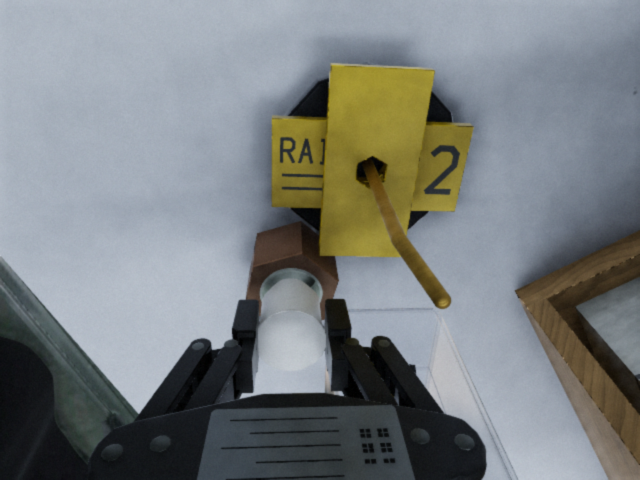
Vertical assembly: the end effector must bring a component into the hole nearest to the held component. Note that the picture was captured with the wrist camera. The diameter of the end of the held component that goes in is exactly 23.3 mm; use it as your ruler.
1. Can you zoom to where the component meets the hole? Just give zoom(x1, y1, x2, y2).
zoom(220, 240, 350, 370)
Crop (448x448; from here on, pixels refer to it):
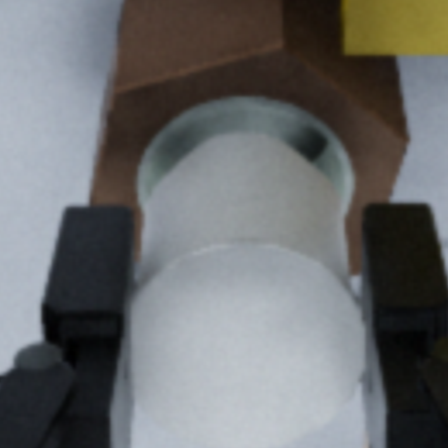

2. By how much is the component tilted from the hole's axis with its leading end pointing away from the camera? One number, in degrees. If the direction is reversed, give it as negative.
7.1

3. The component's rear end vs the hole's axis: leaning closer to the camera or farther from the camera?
Closer

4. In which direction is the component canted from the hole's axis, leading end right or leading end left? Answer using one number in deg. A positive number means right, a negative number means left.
0.1

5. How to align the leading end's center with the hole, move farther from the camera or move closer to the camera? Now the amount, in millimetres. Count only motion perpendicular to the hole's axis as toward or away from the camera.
Closer, 0.4 mm

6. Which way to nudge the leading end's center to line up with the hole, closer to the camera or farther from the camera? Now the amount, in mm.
Closer, 0.4 mm

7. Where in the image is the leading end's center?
[244, 220]

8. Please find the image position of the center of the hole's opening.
[245, 186]

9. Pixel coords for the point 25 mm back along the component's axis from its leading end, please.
[244, 345]

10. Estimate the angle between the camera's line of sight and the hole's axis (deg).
36.8°

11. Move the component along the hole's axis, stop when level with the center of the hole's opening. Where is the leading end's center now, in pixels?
[244, 189]

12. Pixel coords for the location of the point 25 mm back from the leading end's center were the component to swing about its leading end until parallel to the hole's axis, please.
[244, 369]
